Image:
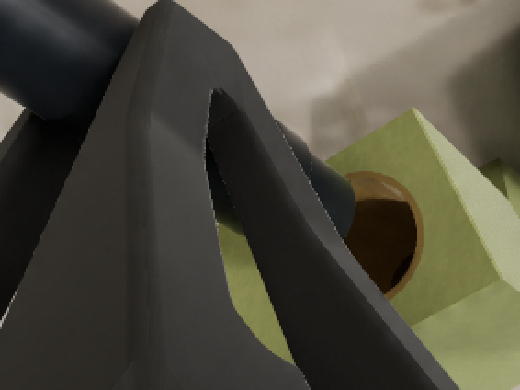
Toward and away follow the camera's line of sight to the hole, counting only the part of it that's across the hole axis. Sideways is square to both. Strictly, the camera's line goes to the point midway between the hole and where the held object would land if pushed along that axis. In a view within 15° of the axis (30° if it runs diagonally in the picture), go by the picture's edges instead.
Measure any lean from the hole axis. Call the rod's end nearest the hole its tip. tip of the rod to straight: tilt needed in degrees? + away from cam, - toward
+12°

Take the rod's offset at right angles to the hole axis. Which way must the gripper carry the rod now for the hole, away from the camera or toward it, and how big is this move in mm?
Toward the camera, 4.3 mm.

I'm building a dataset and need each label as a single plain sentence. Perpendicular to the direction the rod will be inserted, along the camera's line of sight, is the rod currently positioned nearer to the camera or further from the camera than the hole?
It is positioned further from the camera.
